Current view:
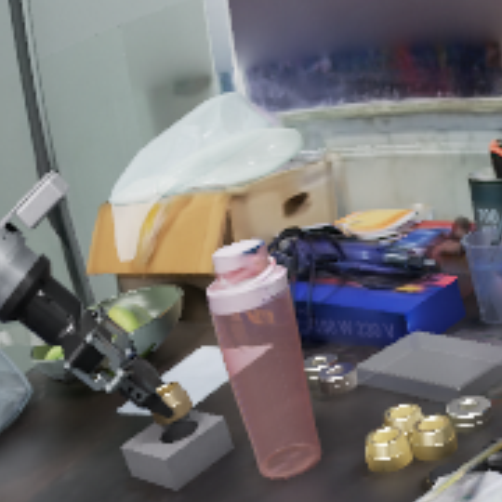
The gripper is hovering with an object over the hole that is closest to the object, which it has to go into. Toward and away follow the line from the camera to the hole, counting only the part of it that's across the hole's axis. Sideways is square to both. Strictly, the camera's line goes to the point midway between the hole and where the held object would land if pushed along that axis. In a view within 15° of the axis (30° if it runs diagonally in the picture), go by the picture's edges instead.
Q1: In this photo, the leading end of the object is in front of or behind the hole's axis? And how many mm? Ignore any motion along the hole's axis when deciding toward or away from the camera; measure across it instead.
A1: Can't tell exactly from this view: somewhere between 13 mm in front and 15 mm behind. I'd look again from closer, or from another side.
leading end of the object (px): (174, 413)
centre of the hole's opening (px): (179, 431)
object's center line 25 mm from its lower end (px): (164, 392)
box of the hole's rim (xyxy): [159, 420, 198, 443]
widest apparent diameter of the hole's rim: 42 px
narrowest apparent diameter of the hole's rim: 17 px
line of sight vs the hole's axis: 66°

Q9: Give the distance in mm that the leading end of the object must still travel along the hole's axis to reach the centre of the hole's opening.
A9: Unclear at this size: roughly 0 to 76 mm. A closer look would help.
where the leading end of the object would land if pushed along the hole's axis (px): (180, 430)
